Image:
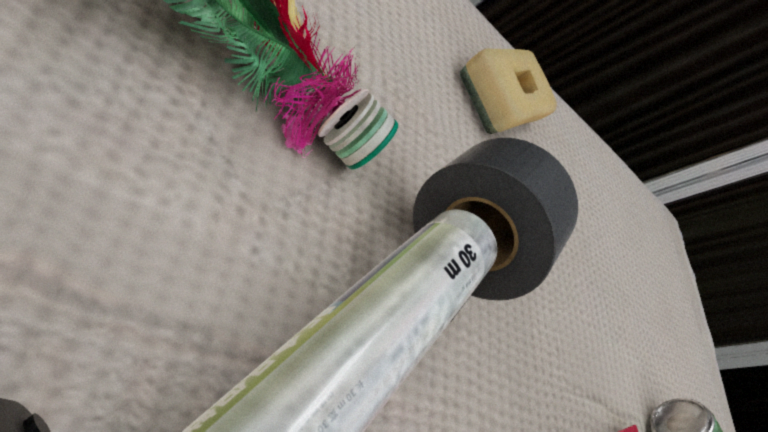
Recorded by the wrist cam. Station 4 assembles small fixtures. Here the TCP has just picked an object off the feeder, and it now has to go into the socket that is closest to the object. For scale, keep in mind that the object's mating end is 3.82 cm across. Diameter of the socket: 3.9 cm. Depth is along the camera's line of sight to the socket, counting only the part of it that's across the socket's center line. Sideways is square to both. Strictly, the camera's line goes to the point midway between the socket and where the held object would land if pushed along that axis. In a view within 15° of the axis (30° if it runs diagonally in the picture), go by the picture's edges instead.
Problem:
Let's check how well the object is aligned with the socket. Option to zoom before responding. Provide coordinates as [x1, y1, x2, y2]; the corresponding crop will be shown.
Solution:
[280, 150, 560, 430]
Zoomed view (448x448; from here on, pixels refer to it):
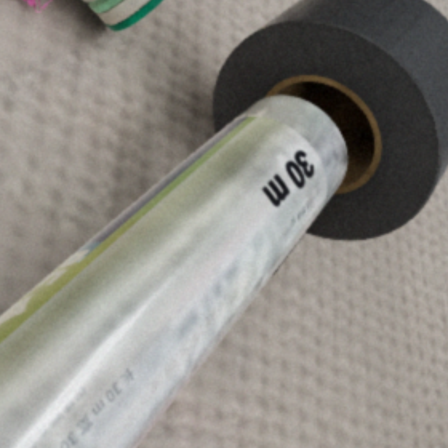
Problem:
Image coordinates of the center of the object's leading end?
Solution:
[293, 147]
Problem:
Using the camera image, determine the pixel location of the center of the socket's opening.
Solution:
[317, 136]
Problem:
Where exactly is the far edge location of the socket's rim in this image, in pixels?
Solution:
[285, 170]
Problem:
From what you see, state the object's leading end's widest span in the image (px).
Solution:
118
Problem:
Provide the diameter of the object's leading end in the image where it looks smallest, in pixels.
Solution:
93
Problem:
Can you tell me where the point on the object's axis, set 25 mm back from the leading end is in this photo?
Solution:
[257, 184]
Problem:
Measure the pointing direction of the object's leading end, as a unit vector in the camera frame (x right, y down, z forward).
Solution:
[0.54, -0.40, 0.74]
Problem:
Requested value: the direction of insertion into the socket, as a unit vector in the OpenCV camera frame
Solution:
[0.53, -0.39, 0.75]
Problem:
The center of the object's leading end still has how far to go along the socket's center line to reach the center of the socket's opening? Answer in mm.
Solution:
14.9 mm
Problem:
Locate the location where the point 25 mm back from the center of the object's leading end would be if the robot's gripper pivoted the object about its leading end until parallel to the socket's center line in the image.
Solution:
[258, 183]
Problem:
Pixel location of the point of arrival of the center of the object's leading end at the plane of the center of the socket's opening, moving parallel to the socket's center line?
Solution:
[312, 127]
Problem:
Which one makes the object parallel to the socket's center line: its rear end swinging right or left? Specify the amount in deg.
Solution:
0.2 deg right
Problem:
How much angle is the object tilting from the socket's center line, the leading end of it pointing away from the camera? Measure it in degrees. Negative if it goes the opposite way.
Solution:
-0.8
